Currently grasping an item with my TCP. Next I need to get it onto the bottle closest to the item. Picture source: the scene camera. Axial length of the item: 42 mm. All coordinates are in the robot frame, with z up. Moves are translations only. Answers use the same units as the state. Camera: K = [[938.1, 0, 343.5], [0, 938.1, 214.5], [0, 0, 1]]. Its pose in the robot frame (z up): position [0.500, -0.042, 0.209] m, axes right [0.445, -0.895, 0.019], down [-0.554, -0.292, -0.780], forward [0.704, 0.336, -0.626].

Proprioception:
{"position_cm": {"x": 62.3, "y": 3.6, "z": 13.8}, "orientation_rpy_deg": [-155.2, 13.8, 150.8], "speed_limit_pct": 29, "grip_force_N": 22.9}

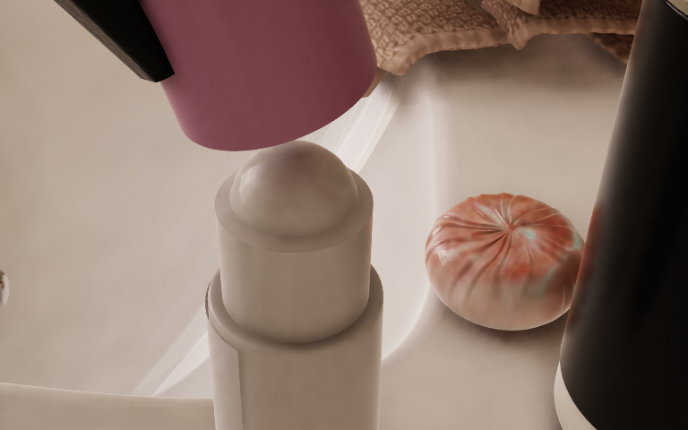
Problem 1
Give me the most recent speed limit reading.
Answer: 29%

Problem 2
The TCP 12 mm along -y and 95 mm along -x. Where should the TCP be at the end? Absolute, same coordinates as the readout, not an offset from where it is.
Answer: {"x": 52.8, "y": 2.4, "z": 13.8}

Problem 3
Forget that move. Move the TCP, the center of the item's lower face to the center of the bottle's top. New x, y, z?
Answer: {"x": 62.3, "y": 3.3, "z": 12.6}
